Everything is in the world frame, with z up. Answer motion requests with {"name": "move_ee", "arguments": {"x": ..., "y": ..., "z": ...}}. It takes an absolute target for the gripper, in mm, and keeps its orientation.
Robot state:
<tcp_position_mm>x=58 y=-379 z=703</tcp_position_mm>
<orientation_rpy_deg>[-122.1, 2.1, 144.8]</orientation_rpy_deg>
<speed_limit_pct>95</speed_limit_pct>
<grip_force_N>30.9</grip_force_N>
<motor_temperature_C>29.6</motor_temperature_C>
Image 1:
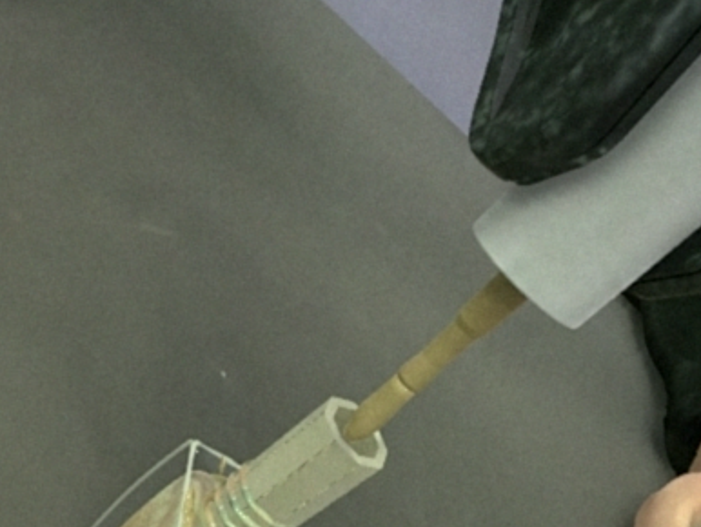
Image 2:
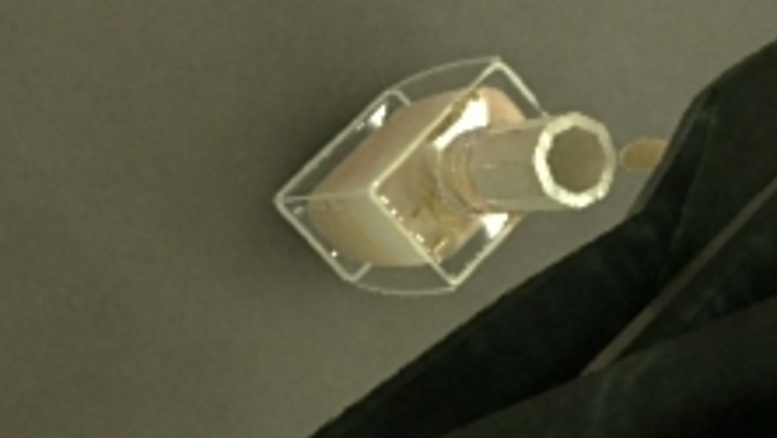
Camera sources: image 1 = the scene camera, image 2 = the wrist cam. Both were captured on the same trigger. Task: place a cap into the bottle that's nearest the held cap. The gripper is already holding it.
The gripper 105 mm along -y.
{"name": "move_ee", "arguments": {"x": 58, "y": -484, "z": 703}}
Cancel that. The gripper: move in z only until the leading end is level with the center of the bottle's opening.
{"name": "move_ee", "arguments": {"x": 58, "y": -379, "z": 701}}
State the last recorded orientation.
[-122.1, 2.1, 144.8]
